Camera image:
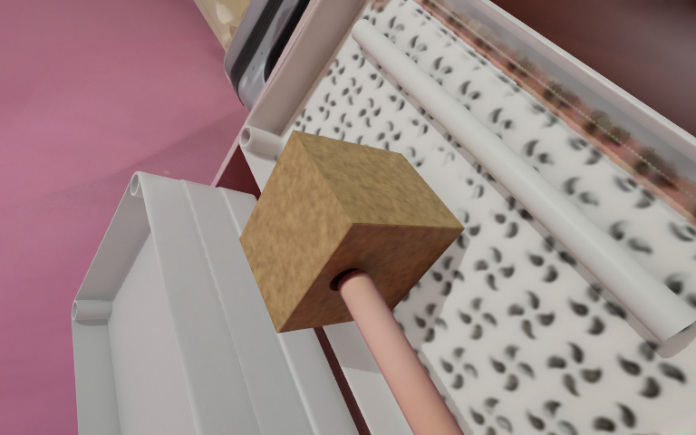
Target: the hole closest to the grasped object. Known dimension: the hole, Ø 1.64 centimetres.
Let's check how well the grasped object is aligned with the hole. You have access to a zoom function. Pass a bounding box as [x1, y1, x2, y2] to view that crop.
[300, 230, 440, 370]
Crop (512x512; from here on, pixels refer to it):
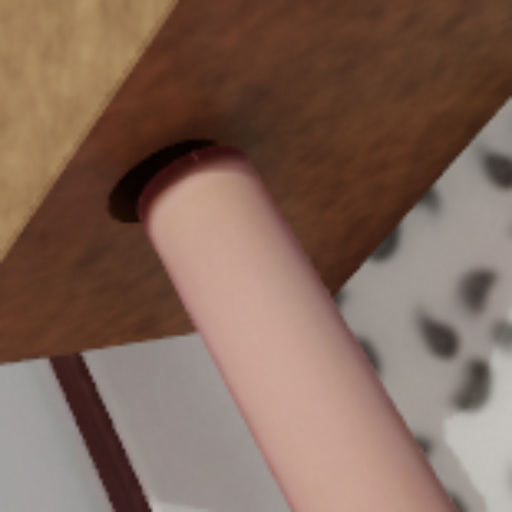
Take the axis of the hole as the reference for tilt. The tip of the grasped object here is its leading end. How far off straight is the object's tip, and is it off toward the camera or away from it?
4°, away from the camera
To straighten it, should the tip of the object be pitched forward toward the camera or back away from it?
The tip should be pitched forward toward the camera.
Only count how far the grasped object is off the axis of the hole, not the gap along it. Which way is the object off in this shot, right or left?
It's off to the right.
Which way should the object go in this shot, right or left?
It should go left.
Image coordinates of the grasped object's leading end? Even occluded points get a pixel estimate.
(193, 187)
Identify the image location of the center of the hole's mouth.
(166, 181)
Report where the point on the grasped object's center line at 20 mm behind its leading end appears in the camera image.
(267, 320)
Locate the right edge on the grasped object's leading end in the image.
(247, 156)
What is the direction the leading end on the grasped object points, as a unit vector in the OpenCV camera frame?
[-0.42, -0.67, 0.62]
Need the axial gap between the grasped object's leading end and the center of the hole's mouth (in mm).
3
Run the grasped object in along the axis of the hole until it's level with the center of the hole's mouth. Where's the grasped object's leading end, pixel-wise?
(184, 171)
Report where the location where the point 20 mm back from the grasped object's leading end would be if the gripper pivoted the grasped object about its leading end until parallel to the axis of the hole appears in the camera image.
(271, 323)
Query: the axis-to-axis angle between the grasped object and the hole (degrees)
4
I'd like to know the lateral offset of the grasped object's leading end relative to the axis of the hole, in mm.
3
